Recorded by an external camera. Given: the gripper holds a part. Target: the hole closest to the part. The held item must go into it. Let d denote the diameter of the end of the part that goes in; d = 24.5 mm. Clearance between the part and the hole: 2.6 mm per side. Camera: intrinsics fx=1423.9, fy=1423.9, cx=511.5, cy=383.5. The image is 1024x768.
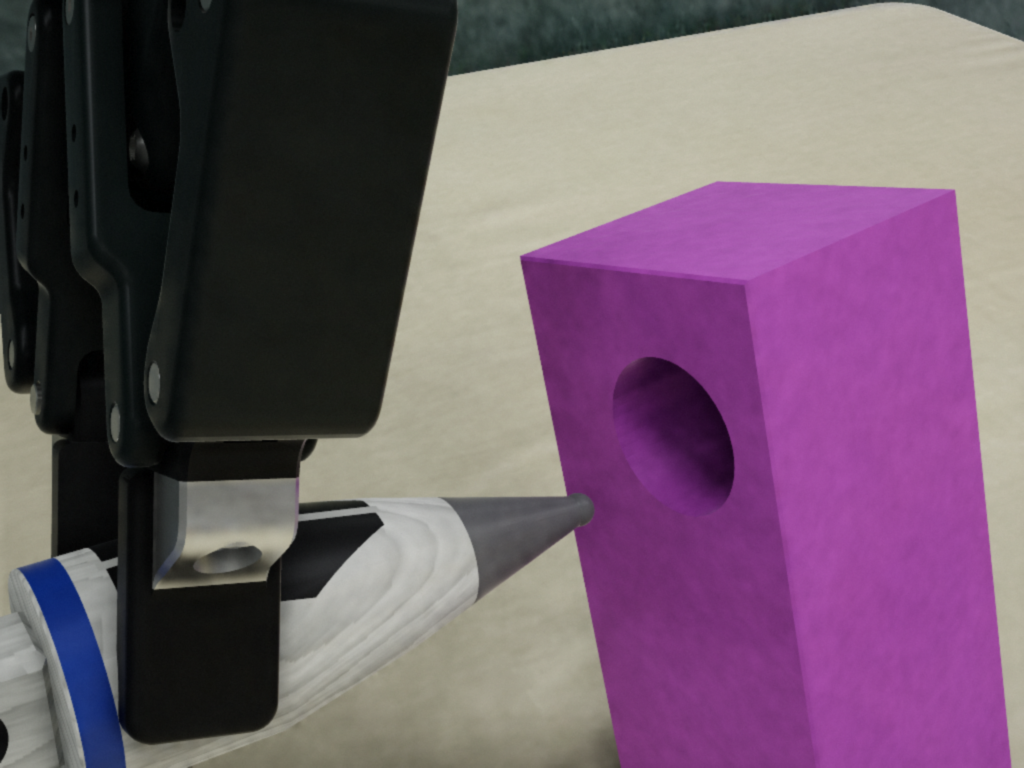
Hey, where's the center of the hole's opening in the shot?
(671, 437)

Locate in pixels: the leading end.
(591, 505)

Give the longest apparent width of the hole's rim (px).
171 px

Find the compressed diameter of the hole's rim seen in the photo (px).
104 px

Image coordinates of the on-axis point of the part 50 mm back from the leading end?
(336, 590)

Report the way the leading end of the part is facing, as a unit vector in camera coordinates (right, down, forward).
[0.85, -0.24, 0.47]

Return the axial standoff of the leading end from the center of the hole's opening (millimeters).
11.4 mm

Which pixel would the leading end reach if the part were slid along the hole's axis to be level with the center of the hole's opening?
(637, 481)

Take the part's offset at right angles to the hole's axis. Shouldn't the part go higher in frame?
Yes

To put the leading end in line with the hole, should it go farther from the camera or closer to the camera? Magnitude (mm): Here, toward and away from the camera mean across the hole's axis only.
closer, 14.8 mm

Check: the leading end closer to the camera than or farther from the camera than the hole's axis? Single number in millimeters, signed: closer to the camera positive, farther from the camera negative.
-14.8

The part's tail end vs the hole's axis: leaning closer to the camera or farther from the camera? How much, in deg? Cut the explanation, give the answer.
farther, 4 degrees

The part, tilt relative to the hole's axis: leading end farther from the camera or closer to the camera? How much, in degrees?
closer, 4 degrees

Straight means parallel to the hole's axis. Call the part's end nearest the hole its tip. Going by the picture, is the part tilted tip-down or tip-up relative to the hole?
tip-down

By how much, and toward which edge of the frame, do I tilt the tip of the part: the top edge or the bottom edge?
8° toward the top edge

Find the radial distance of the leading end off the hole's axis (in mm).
15.4 mm
